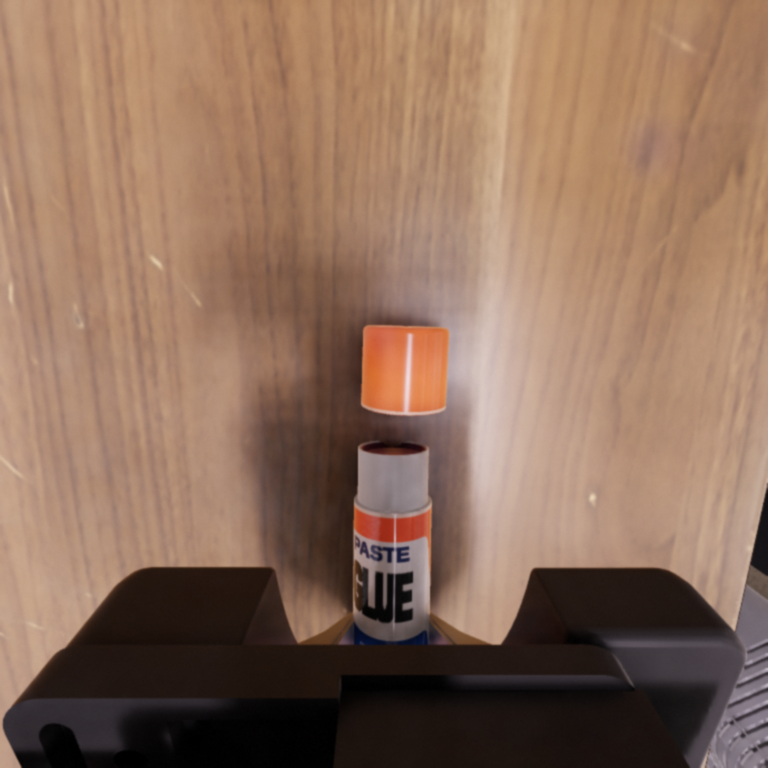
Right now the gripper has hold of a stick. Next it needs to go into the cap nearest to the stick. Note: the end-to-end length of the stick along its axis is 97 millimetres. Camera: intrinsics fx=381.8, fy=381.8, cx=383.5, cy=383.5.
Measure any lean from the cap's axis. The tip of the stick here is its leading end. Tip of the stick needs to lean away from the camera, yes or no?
No

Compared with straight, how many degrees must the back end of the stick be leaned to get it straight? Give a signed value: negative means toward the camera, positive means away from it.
+6.5°

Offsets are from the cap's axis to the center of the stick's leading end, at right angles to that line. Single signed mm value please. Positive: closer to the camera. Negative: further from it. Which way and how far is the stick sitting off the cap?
-4

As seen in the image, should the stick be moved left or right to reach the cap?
Right

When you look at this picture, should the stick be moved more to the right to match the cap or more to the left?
right

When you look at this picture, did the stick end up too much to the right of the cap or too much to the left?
left
